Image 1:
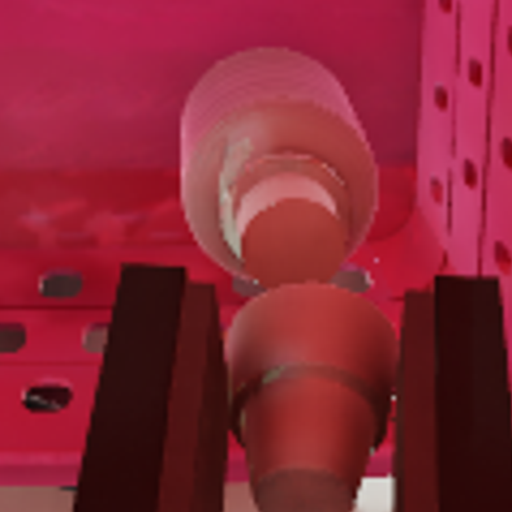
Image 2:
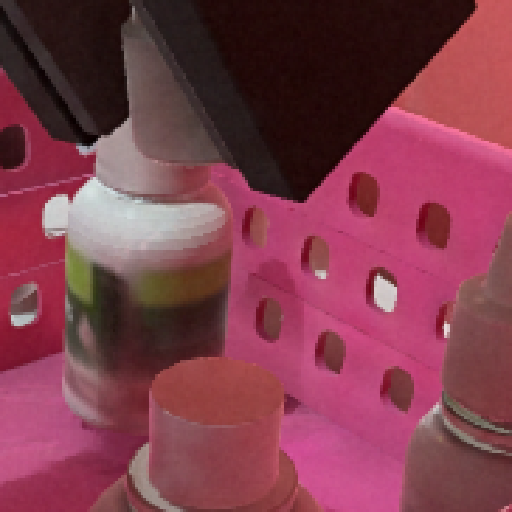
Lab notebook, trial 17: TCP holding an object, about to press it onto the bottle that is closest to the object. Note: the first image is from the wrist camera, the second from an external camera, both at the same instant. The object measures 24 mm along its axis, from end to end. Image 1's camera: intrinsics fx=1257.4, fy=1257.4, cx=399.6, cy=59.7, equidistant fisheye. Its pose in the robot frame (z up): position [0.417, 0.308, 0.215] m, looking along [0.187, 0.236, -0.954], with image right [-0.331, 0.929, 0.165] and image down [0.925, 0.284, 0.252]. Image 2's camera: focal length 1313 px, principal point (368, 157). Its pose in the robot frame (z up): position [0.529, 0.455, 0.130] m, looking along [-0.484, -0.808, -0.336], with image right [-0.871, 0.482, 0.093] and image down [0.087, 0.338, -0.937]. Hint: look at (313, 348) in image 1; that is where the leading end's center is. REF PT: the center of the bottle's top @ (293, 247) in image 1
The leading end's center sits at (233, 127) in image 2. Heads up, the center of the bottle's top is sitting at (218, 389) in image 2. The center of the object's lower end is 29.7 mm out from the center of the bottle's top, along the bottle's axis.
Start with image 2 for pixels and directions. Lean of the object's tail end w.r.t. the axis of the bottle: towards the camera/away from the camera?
towards

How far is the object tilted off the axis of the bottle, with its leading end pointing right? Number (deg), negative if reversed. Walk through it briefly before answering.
Leading end at (233, 127)
10 mm back along its center line: (212, 33)
If it were straight, that would be at (239, 30)
The difference has a component of 26.0 px left
At about 10.33 px/mm, that's 26.0 / 10.33 = 2.5 mm
Its tail end leans asin(2.5 / 10) = 14° that way, so its leading end points right
=> +14
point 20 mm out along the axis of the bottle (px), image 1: (307, 312)
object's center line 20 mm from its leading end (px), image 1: (305, 473)
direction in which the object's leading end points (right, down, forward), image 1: [-0.02, -0.45, 0.89]
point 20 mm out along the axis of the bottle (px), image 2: (229, 217)
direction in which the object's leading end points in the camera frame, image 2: [0.16, 0.91, 0.39]
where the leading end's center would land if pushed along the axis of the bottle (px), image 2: (217, 387)
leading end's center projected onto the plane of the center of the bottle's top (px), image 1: (290, 247)

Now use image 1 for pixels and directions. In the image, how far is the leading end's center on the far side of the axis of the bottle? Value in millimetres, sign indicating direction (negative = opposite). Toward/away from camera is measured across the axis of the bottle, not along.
-0.2
